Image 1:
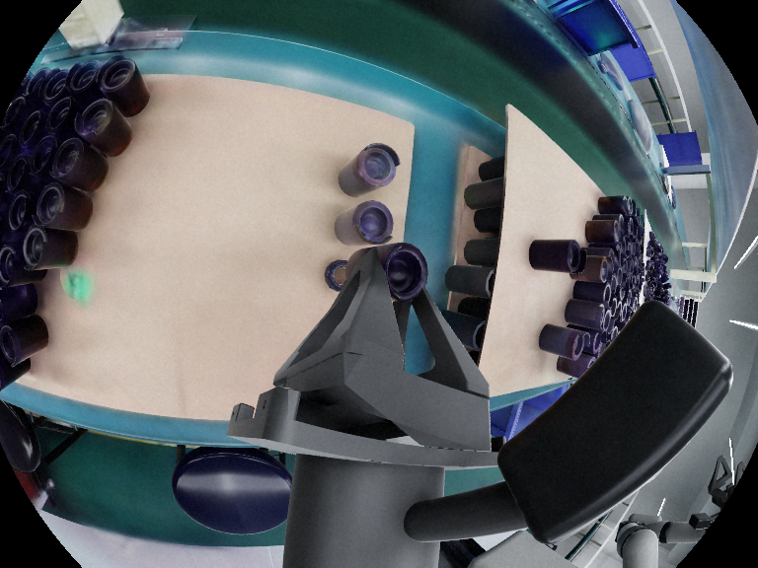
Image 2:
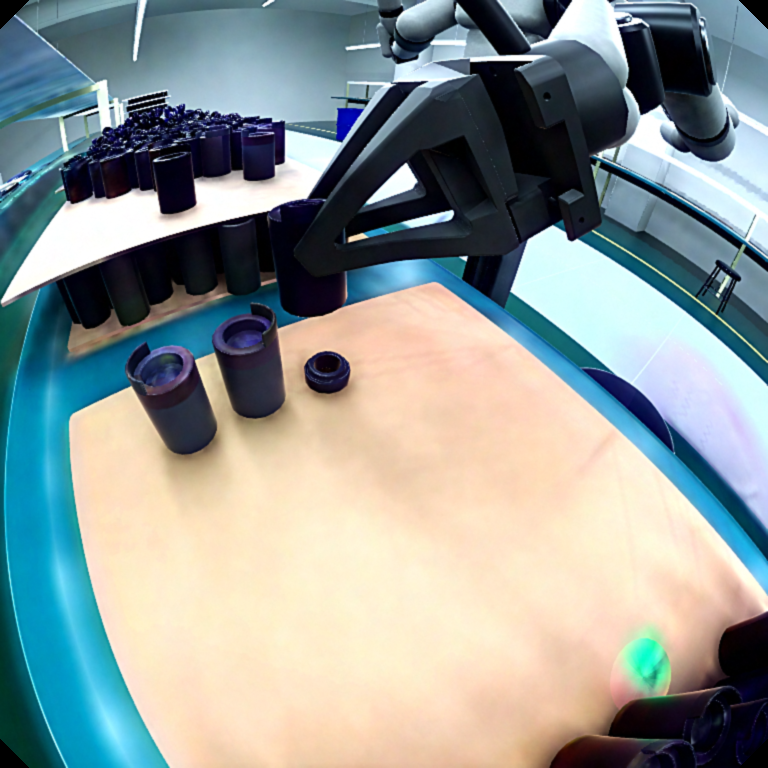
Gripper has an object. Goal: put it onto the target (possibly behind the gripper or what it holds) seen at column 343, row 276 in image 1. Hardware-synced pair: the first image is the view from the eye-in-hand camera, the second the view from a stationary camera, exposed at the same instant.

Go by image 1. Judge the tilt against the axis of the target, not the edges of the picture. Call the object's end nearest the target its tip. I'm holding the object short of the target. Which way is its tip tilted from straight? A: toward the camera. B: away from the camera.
A
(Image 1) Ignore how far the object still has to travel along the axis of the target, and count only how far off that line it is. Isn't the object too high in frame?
Yes
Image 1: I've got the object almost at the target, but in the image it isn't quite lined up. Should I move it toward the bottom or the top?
bottom
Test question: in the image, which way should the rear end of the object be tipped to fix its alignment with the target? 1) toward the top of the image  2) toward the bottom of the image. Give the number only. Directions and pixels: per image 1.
2
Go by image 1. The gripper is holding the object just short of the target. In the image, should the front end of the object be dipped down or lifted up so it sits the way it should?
up
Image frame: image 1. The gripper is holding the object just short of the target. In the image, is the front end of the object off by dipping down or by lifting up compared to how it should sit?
down
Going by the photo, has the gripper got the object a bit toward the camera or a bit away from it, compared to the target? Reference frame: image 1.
A bit away from the camera, 1.6 mm.
